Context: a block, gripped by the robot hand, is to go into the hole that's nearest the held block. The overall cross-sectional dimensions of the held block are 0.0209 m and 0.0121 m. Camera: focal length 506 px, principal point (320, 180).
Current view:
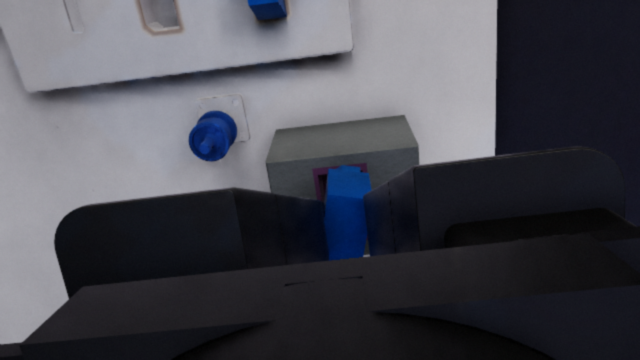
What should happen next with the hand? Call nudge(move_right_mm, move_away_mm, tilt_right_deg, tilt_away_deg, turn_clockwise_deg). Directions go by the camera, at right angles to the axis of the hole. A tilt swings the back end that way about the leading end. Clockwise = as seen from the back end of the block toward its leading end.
nudge(-0.2, 6.9, 0, -1, -14)
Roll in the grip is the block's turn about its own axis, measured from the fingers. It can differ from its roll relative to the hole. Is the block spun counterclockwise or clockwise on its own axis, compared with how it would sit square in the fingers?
clockwise
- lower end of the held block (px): (343, 189)
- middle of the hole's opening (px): (344, 205)
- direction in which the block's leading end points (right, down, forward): [0.03, -0.41, 0.91]
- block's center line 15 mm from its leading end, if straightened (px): (345, 211)
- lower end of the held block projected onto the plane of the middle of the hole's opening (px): (343, 185)
